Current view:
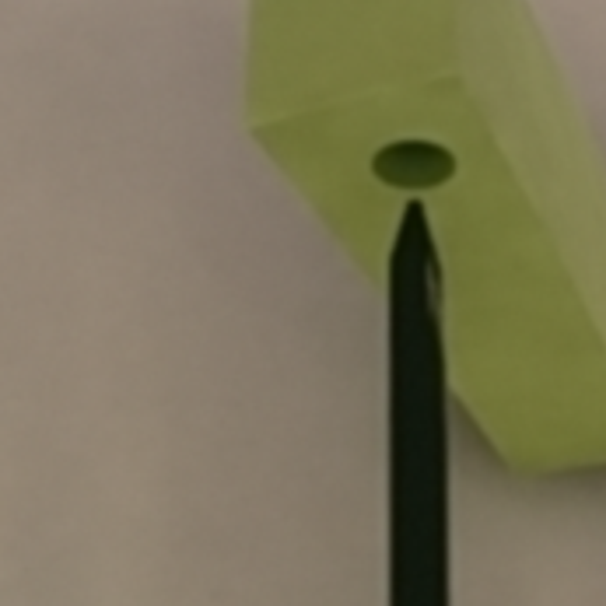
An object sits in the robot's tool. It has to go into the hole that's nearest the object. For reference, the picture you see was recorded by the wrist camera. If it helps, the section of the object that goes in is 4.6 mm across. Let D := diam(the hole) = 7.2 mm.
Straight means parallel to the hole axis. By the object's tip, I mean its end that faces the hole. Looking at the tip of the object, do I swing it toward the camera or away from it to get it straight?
Away

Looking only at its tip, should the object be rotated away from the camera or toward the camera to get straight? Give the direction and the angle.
Away from the camera, 3°

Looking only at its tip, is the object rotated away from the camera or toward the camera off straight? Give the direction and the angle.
Toward the camera, 3°

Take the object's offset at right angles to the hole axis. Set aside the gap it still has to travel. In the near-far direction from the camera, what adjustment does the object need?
Move it farther from the camera.

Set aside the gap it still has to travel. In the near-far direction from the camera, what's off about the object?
It's too near the camera.

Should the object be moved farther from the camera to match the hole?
Yes
